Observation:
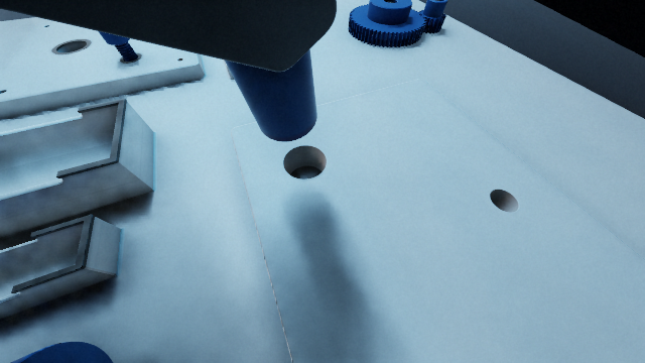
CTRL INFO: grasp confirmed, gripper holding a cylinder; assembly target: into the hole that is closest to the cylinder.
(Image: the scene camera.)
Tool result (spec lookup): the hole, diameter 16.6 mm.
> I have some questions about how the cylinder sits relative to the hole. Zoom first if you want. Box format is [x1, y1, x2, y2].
[250, 60, 460, 270]
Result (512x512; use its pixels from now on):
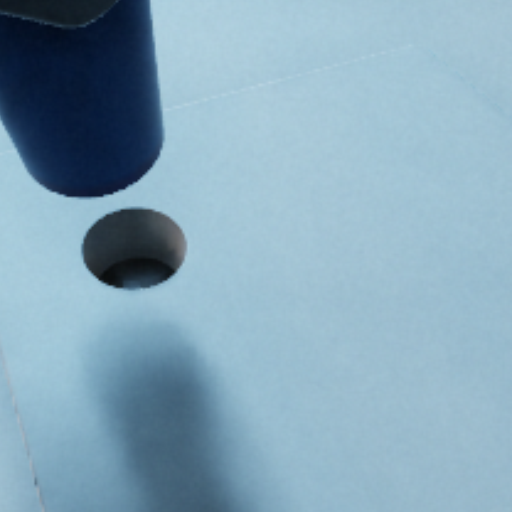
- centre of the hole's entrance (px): x=134, y=246
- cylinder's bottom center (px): x=92, y=140
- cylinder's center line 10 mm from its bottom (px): x=70, y=66
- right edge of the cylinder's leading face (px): x=164, y=129
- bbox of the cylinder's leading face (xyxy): [21, 85, 164, 200]
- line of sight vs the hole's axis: 39.3°
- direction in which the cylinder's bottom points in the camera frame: [0.05, 0.39, 0.92]
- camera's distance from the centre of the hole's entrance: 8.4 cm
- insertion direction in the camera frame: [-0.01, 0.55, 0.83]
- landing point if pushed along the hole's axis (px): x=115, y=283
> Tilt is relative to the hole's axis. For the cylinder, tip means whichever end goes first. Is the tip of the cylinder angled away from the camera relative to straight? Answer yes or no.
yes
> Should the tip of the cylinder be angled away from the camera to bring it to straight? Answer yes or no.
no
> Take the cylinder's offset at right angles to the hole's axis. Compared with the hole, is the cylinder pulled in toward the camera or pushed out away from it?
Pulled in
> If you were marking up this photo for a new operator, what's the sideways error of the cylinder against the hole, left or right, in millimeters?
Left, 3.7 mm
